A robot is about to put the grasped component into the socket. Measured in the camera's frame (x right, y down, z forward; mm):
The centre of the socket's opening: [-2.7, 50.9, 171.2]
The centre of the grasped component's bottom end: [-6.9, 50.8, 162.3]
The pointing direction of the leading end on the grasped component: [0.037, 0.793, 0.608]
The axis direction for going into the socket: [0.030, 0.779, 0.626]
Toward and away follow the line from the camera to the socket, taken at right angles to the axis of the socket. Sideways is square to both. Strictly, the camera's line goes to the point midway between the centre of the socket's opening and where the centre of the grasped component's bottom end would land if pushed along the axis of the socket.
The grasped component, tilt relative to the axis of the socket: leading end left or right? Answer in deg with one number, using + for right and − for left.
0
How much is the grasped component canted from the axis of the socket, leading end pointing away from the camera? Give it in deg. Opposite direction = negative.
-1
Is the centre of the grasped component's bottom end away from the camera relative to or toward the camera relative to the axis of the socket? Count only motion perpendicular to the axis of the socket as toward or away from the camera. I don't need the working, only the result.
toward
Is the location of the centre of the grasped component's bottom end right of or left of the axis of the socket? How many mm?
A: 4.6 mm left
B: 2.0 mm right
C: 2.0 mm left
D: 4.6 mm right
A
